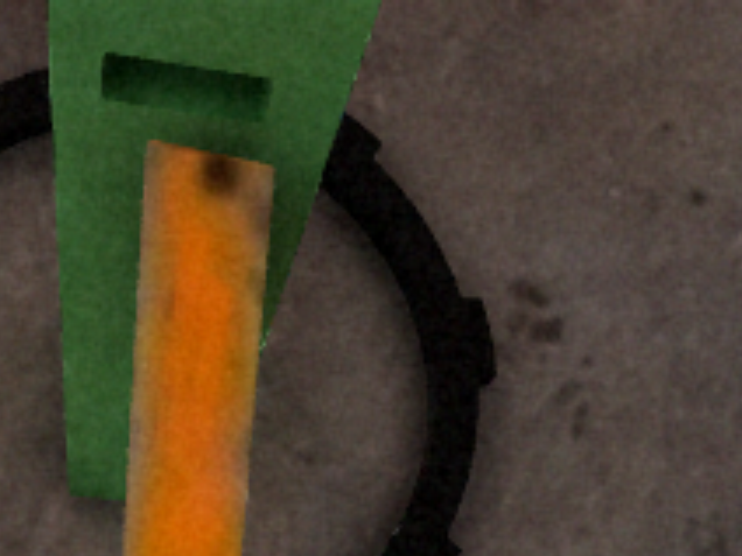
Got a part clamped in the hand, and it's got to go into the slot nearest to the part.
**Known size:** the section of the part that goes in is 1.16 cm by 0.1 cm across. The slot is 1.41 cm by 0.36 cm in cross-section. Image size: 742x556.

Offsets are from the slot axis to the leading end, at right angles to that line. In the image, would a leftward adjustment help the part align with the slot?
Yes
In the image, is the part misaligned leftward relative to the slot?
No
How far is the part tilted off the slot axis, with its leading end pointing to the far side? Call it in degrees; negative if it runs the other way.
-13
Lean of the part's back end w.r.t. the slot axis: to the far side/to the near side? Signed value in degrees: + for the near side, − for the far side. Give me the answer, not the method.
-13
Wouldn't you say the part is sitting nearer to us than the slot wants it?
No
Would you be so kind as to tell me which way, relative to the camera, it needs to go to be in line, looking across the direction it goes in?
Toward the camera
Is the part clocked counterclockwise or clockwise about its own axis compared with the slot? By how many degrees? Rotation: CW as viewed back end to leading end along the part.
7 degrees clockwise
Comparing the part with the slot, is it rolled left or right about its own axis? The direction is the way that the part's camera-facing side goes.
Right
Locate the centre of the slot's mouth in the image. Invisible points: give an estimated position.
[186, 89]
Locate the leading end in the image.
[211, 154]
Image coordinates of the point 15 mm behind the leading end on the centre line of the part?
[199, 345]
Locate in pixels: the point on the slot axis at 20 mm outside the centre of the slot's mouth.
[170, 319]
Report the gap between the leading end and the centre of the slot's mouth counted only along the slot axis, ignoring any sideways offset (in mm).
3
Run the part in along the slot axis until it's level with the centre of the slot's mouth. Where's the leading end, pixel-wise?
[213, 122]
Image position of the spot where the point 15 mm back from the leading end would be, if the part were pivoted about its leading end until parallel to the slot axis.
[200, 320]
